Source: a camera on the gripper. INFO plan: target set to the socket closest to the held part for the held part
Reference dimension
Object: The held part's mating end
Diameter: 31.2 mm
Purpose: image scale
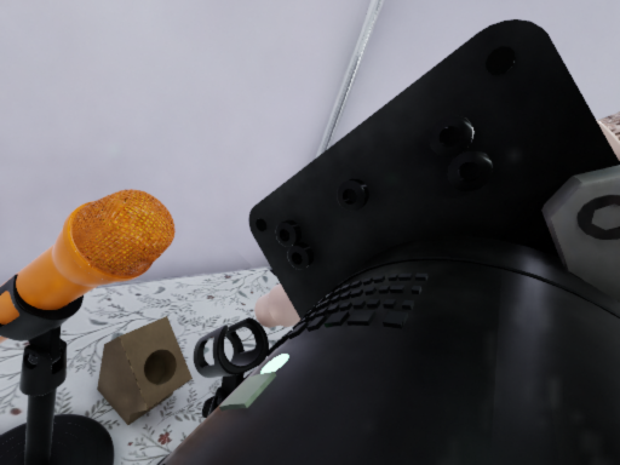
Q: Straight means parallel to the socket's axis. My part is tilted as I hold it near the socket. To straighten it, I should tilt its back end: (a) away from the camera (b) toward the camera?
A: a
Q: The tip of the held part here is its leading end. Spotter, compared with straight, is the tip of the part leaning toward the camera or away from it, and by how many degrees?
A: Away from the camera, 8°
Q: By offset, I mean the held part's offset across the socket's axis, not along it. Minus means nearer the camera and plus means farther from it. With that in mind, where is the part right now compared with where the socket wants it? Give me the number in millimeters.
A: -15.4 mm
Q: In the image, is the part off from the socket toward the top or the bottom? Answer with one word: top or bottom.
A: top
